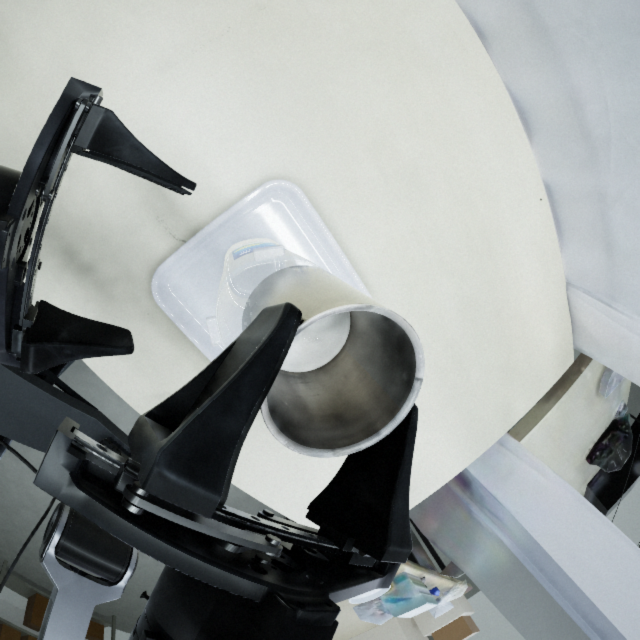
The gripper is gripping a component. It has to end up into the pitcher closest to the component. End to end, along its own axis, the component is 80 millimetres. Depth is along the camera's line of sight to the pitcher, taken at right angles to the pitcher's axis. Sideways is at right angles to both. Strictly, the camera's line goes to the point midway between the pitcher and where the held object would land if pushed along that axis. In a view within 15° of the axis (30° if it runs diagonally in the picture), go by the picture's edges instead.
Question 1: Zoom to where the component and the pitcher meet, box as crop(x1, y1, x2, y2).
crop(140, 220, 390, 470)
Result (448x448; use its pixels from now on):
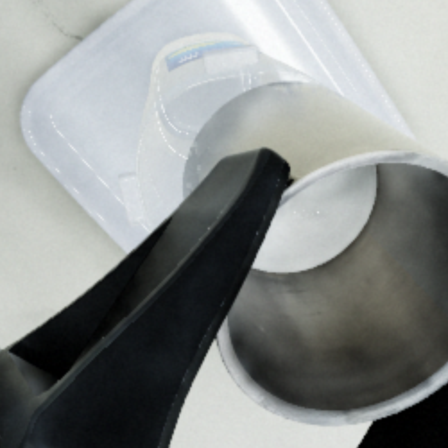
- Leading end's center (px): (286, 183)
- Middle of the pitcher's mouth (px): (255, 183)
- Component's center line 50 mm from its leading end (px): (332, 247)
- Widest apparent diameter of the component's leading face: 205 px
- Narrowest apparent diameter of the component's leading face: 187 px
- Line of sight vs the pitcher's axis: 23°
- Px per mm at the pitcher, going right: 3.0
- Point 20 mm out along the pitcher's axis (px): (266, 206)
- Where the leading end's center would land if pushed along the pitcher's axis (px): (285, 182)
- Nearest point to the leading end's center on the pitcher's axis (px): (255, 184)

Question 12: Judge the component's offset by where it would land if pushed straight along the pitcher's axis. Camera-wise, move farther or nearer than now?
Nearer

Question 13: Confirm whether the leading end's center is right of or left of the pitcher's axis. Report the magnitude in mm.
Right, 9 mm

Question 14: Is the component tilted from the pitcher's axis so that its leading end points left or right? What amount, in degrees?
Left, 1°
